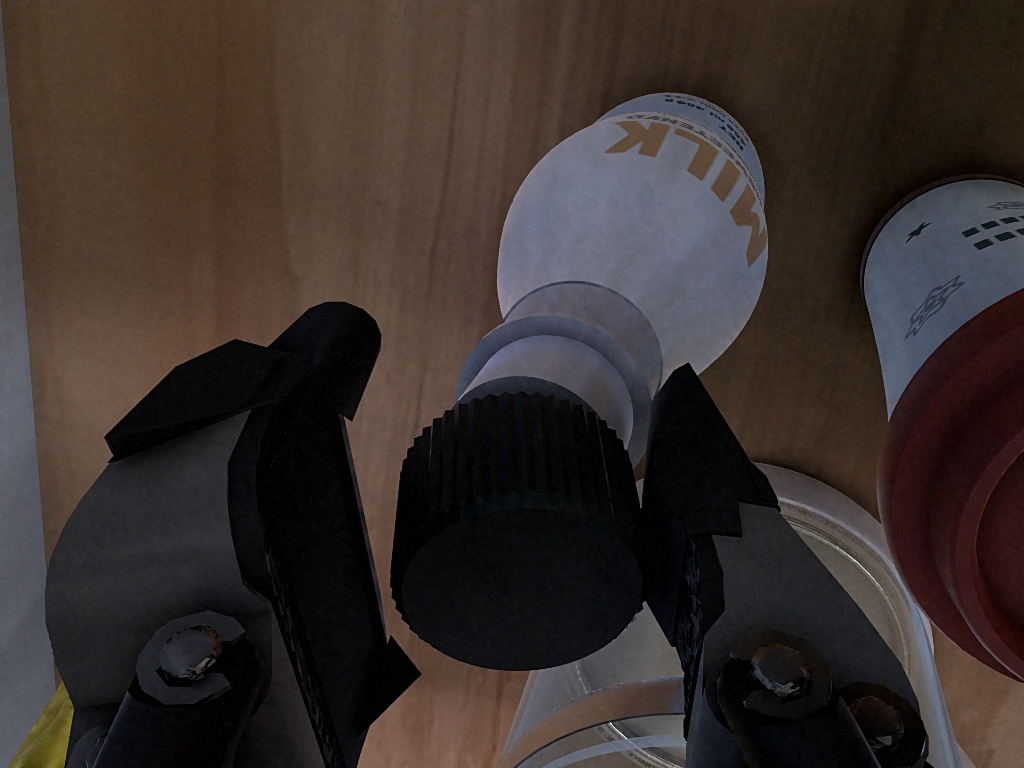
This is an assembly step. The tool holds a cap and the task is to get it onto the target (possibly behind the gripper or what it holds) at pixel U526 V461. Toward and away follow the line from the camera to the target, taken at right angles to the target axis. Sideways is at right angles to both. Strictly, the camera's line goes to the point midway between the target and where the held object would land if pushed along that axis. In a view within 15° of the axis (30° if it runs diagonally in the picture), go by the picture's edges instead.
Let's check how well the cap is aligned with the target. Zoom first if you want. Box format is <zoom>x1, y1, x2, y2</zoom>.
<zoom>330, 300, 750, 720</zoom>
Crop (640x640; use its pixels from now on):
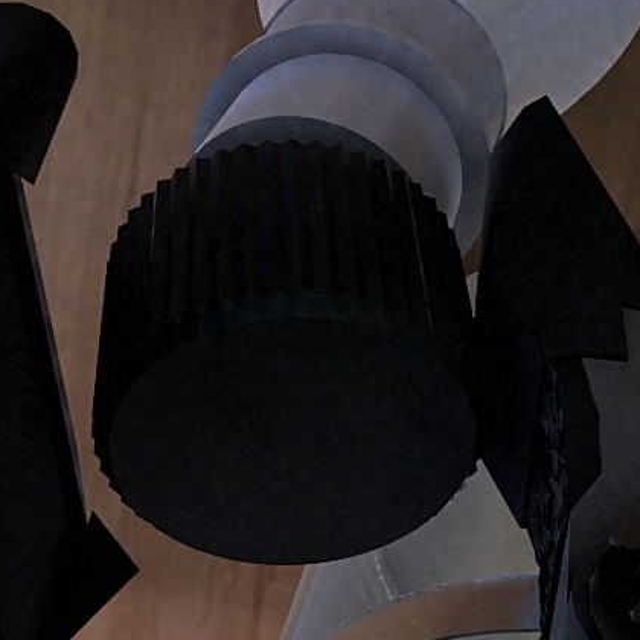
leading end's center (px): (284, 280)
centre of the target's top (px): (299, 246)
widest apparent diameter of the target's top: 278 px
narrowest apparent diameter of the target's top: 239 px
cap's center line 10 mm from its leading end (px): (288, 362)
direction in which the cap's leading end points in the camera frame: [-0.03, -0.59, 0.81]
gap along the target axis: 7 mm
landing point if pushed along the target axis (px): (301, 246)

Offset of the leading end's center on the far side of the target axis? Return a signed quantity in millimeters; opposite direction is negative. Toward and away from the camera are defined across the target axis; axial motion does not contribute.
0

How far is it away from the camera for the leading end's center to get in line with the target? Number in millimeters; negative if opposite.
0

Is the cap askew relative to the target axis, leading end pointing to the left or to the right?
left

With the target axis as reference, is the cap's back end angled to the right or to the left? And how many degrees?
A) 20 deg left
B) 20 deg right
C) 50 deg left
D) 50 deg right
B

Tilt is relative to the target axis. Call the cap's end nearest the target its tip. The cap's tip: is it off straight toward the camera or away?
Toward, by 7°.

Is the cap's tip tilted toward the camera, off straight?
Yes.
